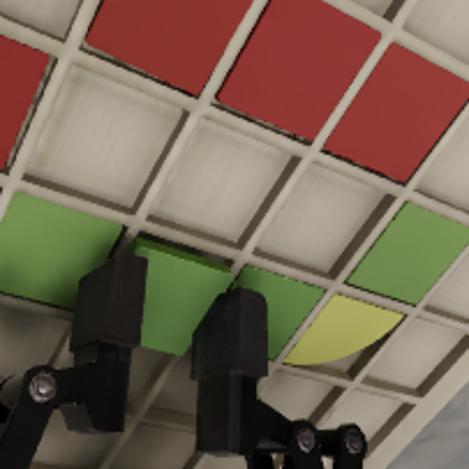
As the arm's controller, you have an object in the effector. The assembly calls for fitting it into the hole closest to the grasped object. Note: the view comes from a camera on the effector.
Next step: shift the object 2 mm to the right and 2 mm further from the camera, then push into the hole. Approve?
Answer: Yes. It's already straight, so go ahead.
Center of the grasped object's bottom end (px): x=157, y=294
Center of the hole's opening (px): x=163, y=288
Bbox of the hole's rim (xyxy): [90, 229, 236, 340]
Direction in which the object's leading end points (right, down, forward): [-0.17, -0.47, 0.87]
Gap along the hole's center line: 4 mm
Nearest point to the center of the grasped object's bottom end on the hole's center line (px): x=166, y=298
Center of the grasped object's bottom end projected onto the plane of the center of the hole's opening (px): x=154, y=285
